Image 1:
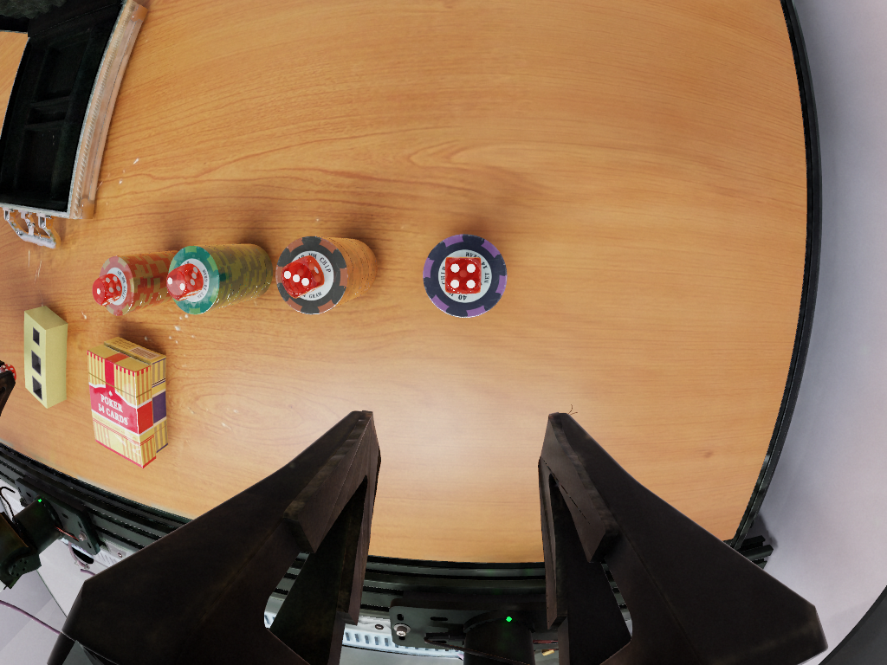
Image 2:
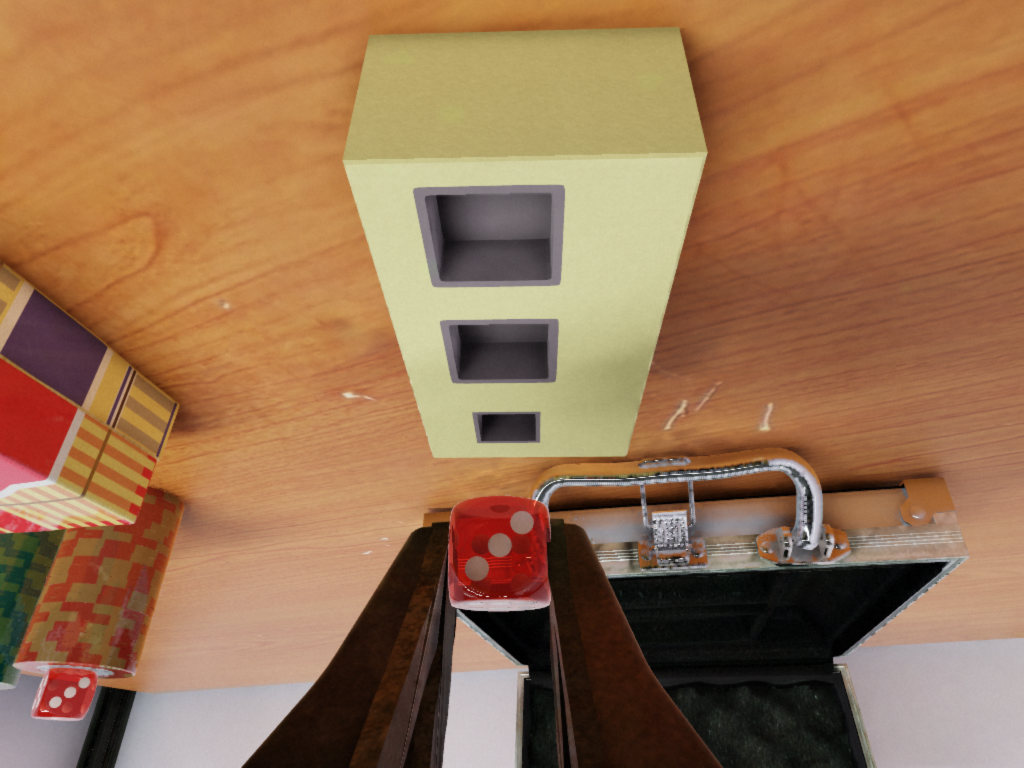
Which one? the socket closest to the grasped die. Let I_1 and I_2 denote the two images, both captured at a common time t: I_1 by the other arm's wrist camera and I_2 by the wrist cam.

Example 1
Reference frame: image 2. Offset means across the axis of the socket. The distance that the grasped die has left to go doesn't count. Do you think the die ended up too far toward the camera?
Yes
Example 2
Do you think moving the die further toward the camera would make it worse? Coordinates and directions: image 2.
Yes
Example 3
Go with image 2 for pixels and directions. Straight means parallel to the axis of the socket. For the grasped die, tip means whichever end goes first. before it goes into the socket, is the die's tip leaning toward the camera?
yes
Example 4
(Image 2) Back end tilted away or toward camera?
away
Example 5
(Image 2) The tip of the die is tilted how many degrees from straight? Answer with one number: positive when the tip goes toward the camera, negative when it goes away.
+7°
